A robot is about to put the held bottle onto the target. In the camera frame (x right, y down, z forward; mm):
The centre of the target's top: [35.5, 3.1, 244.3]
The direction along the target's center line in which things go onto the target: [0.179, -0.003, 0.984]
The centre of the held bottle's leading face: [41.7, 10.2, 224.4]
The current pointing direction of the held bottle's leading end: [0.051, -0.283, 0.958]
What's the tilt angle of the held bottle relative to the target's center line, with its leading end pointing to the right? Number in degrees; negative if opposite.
-7
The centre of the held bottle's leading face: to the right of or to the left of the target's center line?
Right
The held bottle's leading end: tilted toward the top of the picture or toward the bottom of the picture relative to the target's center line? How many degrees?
16° up
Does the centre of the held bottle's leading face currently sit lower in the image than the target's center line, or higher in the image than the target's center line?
Lower
